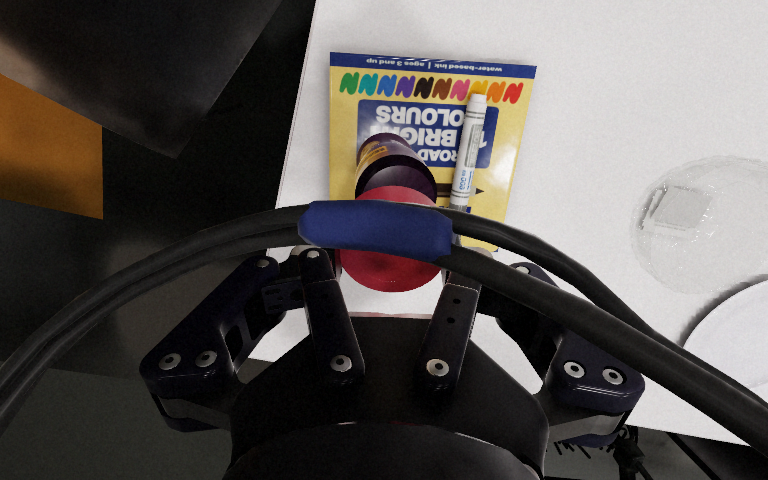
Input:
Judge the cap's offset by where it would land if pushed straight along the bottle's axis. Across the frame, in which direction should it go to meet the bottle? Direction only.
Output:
right

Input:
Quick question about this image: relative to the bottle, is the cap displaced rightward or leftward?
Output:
It's displaced leftward.

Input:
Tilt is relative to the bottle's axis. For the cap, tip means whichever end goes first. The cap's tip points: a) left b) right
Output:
b

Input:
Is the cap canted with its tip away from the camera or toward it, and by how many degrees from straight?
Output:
Tip toward the camera, 12.5°

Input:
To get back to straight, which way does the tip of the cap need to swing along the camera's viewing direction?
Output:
Away from the camera

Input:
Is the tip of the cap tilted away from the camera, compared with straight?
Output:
No
